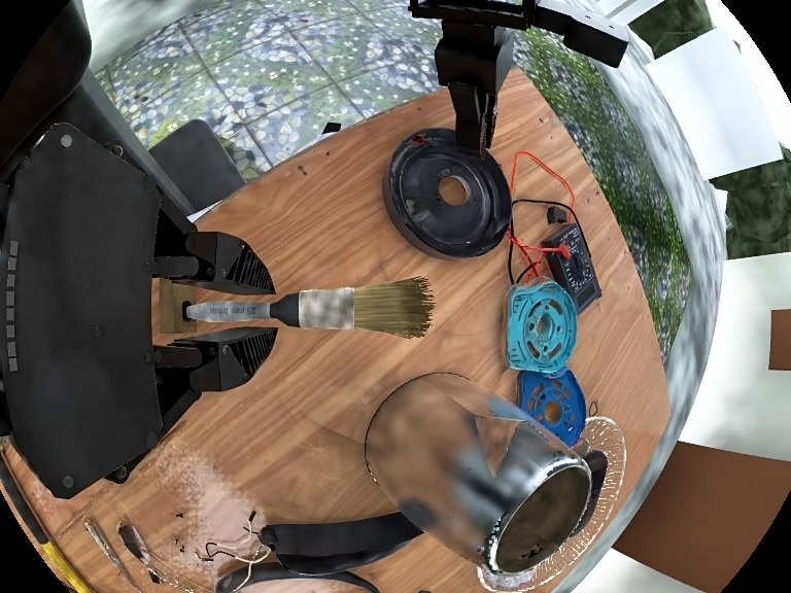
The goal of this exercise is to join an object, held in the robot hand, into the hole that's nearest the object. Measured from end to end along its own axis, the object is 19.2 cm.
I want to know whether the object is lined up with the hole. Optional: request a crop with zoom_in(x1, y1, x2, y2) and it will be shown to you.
zoom_in(130, 260, 240, 370)
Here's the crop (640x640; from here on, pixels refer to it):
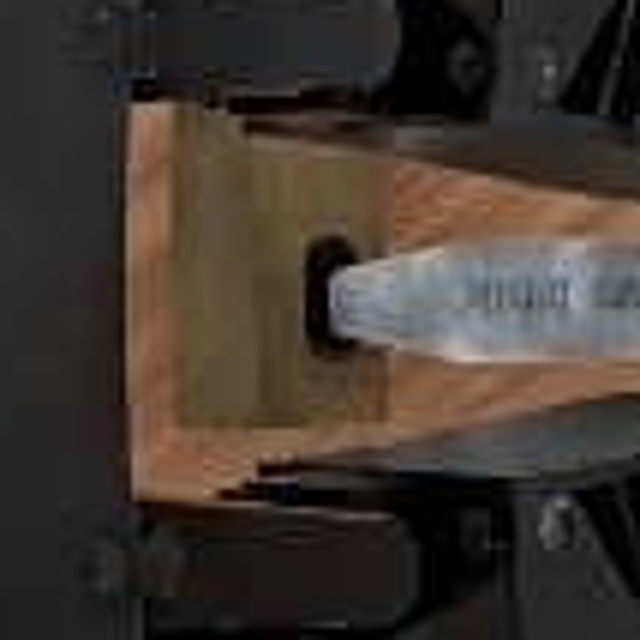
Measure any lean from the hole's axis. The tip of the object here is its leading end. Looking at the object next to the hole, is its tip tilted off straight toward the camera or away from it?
Its tip is tilted off away from the camera.
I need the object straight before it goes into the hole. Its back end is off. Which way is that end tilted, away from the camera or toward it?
Toward the camera.
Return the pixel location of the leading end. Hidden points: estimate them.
(346, 302)
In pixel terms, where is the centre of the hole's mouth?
(332, 298)
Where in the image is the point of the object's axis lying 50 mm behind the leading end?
(565, 299)
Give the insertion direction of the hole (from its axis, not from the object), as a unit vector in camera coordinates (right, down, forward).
[-0.98, 0.05, 0.20]
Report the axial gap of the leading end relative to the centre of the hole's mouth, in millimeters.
3.1 mm
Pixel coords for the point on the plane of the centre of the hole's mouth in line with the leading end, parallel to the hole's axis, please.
(333, 303)
